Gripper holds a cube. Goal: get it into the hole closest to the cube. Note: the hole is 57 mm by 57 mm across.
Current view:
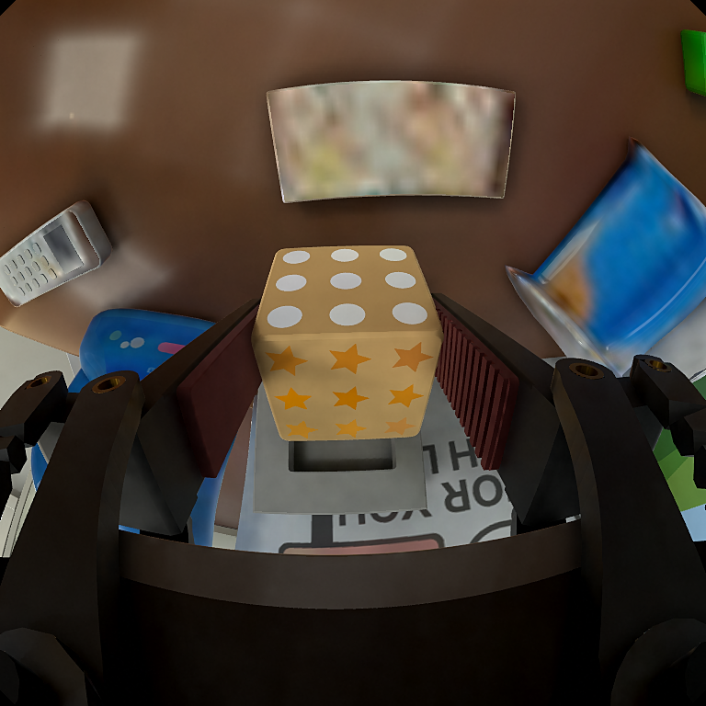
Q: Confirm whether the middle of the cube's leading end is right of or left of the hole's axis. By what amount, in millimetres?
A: Right, 4.8 mm

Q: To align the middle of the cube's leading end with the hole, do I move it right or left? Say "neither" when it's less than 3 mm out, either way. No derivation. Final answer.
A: Left

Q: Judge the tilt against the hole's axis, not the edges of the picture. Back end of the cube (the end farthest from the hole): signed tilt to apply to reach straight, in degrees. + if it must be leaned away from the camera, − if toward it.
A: -19°

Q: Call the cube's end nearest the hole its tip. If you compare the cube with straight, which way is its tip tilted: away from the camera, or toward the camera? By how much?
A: Toward the camera, 19 degrees

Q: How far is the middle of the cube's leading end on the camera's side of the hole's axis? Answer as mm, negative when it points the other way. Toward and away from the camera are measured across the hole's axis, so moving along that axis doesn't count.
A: -4.8

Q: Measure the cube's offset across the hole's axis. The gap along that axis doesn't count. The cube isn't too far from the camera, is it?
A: Yes, it is.

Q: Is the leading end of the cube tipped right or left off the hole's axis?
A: Left

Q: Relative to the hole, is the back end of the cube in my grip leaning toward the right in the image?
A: Yes
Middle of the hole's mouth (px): (340, 419)
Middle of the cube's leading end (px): (347, 387)
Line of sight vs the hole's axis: 15 deg
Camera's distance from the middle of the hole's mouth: 18.4 cm
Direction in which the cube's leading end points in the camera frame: [0.00, 0.71, 0.70]
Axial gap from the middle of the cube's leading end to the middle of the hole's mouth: 35.1 mm
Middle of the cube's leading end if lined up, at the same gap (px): (338, 398)
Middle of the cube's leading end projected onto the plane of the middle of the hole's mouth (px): (348, 410)
